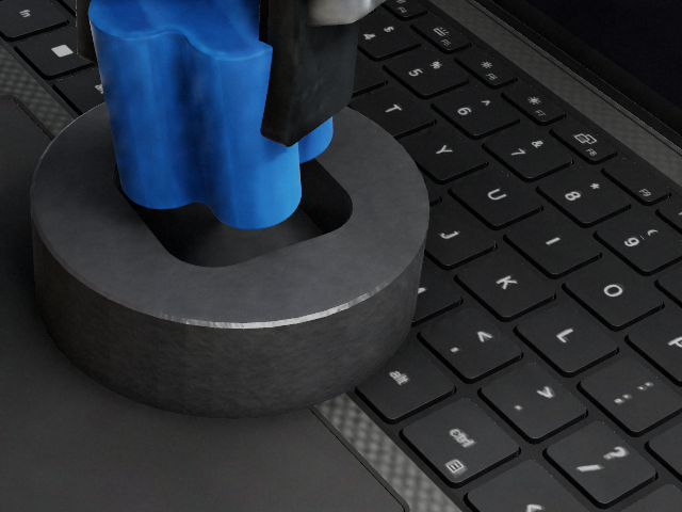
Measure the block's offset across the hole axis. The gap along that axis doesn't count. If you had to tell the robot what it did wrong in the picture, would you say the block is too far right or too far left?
I'd say it's too far left.
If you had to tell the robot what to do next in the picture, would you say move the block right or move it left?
I'd say move it right.
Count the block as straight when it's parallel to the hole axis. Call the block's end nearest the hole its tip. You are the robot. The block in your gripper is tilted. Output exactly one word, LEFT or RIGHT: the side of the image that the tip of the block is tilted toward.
RIGHT
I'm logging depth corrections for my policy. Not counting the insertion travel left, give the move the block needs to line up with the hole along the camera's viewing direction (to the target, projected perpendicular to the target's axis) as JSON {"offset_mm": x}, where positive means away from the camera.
{"offset_mm": 3}
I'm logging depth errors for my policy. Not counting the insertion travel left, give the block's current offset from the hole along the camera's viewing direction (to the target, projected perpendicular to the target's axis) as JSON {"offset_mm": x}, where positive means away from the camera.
{"offset_mm": -3}
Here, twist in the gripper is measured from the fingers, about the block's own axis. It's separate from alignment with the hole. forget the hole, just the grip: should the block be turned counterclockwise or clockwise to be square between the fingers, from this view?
clockwise
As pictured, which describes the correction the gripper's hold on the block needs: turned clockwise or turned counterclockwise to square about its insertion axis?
It needs to be turned clockwise.
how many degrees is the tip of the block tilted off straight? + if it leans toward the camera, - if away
-6°
